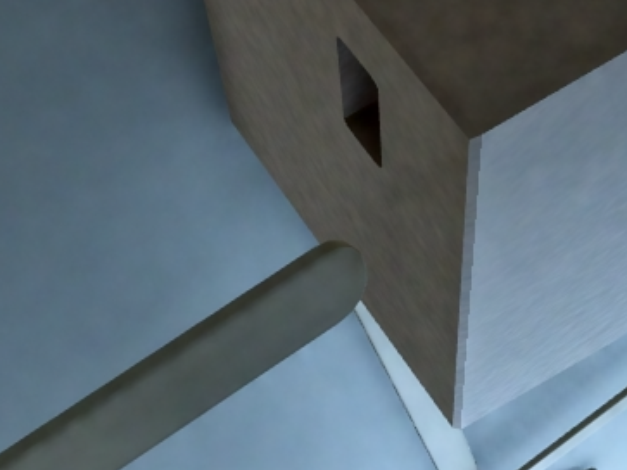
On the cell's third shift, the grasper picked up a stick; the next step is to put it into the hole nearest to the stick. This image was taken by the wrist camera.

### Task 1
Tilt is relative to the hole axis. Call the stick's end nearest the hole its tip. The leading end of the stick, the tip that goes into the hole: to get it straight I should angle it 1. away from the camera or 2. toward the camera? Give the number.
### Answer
2
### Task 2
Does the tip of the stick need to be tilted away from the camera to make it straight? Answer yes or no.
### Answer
no
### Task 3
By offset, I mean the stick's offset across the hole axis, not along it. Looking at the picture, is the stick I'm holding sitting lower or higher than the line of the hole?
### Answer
lower
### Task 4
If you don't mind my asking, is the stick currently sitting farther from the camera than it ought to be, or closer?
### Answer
farther
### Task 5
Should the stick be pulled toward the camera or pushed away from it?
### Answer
pulled
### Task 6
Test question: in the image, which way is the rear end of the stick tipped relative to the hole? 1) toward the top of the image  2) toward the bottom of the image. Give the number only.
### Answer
2
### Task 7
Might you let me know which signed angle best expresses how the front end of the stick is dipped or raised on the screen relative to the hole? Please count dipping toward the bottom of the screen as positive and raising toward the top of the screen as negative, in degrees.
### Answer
-2.8°
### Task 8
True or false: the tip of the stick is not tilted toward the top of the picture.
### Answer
False
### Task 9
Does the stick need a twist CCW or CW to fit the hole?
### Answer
It needs a 21.2° twist CW.
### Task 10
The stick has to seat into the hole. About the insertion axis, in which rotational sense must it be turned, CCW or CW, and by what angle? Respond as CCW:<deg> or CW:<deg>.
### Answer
CW:21.2
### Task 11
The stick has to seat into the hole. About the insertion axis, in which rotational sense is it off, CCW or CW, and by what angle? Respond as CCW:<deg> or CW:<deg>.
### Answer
CCW:21.2
